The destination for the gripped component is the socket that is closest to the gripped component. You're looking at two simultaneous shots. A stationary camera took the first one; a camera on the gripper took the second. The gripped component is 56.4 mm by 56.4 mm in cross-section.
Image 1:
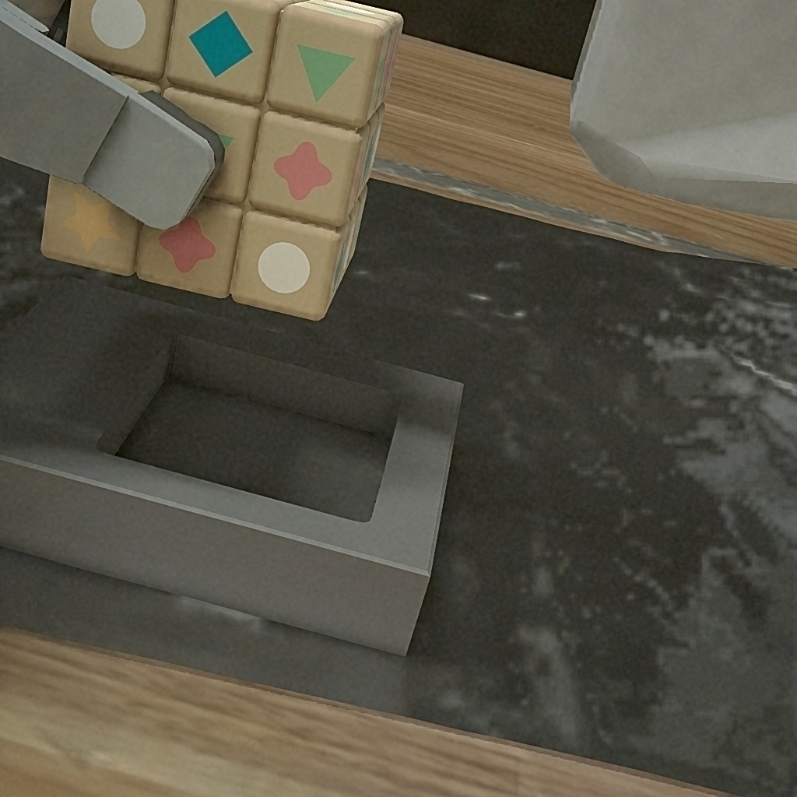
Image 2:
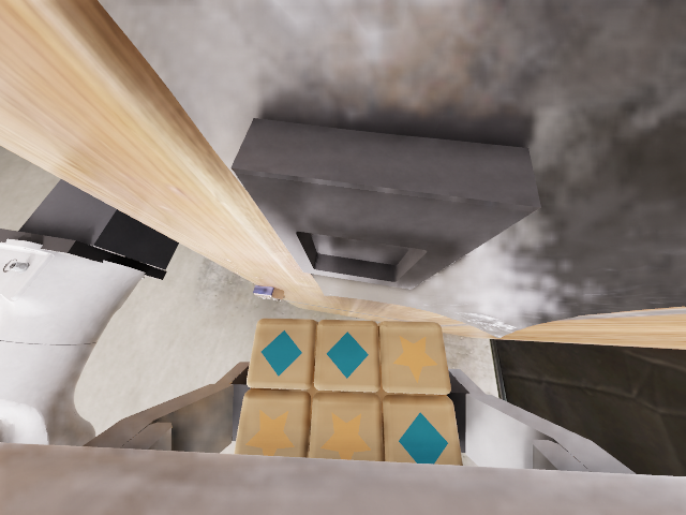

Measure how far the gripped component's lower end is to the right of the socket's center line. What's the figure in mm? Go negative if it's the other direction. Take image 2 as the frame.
0.4
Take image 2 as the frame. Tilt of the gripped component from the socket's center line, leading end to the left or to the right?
left
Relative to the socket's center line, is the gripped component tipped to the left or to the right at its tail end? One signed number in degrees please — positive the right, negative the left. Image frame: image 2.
8
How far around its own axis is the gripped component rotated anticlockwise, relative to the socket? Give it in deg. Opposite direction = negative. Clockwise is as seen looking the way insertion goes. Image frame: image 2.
1
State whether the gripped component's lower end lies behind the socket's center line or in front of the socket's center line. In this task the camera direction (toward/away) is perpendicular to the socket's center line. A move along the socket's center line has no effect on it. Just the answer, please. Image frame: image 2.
in front
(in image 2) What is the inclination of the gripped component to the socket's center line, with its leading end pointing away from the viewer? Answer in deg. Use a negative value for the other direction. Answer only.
2
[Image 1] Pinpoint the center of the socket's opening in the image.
(262, 419)
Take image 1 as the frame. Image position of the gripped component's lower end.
(211, 258)
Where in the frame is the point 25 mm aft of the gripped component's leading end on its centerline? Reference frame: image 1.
(231, 143)
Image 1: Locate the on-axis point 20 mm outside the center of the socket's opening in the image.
(279, 342)
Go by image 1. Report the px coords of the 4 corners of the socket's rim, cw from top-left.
(174, 332), (404, 395), (369, 525), (91, 449)
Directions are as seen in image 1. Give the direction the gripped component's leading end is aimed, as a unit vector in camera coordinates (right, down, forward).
[-0.22, 0.91, 0.34]
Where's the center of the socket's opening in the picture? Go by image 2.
(356, 262)
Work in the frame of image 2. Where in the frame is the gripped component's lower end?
(348, 324)
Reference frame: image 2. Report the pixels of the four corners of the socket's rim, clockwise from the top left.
(294, 230), (428, 250), (395, 282), (313, 269)
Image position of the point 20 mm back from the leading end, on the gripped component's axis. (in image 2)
(347, 378)
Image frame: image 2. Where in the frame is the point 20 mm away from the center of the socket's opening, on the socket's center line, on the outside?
(351, 296)
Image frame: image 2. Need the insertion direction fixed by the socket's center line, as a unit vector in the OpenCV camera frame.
[0.16, -0.93, 0.34]
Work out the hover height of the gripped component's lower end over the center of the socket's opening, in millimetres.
34.9
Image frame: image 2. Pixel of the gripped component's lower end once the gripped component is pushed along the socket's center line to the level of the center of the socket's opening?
(359, 250)
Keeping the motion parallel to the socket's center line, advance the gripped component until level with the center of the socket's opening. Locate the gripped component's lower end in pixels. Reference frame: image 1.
(186, 398)
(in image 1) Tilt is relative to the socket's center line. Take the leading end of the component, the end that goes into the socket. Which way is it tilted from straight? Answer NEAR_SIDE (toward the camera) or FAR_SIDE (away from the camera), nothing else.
NEAR_SIDE
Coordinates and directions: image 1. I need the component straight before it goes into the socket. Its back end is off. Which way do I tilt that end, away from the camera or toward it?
Toward the camera.
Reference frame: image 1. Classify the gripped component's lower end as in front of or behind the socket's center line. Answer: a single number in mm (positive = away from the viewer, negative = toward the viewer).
3.1
